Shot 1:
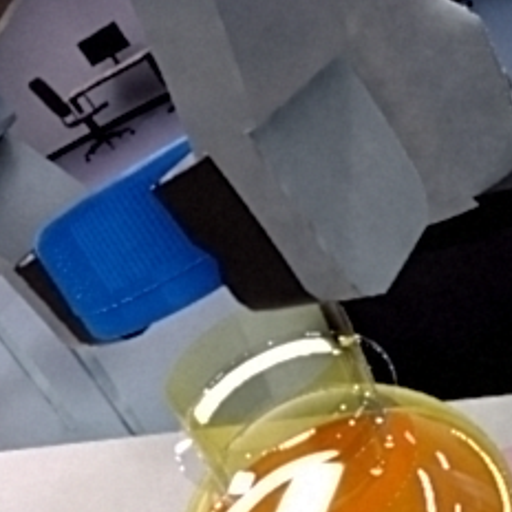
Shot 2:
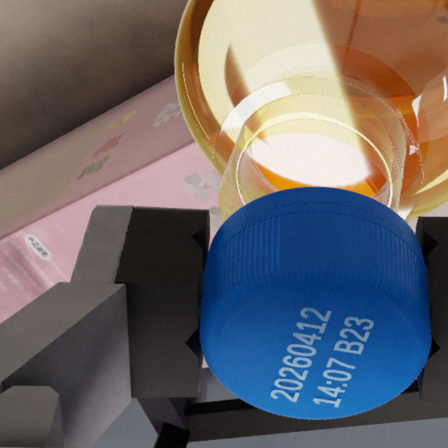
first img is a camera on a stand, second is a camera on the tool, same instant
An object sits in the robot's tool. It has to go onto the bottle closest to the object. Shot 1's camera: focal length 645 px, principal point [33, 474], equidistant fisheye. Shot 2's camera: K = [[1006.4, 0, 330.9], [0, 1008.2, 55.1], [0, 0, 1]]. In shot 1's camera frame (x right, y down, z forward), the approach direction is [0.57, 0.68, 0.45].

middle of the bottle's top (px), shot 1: [272, 387]
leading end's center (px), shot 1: [192, 276]
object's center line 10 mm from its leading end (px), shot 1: [147, 206]
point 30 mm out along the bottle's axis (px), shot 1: [156, 184]
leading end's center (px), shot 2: [315, 265]
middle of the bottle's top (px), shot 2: [313, 184]
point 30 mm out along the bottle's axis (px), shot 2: [275, 331]
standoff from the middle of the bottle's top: 0.0176 m
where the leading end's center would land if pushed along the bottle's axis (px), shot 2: [333, 185]
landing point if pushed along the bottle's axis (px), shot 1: [254, 386]
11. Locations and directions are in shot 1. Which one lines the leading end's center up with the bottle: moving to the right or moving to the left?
right
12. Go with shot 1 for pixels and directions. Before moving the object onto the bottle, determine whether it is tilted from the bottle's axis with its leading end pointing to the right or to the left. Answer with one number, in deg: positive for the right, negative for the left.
1
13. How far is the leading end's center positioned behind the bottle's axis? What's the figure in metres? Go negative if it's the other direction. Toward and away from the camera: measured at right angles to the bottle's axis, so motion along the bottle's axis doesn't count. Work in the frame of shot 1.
0.0022
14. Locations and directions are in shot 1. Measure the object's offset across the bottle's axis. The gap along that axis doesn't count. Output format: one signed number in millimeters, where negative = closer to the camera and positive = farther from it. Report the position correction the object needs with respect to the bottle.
-2.2
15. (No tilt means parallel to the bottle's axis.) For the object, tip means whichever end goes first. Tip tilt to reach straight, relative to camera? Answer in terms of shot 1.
10° away from the camera.
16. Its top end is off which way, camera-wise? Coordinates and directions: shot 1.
Away from the camera.
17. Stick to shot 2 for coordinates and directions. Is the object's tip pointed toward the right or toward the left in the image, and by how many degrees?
Toward the left, 9°
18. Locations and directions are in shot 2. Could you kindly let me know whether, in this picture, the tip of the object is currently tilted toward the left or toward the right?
The tip is tilted toward the left.
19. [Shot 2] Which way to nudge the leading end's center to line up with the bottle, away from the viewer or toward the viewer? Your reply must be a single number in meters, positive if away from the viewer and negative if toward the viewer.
0.0007
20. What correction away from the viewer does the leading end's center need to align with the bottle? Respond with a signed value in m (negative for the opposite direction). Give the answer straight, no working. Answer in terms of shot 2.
0.0007
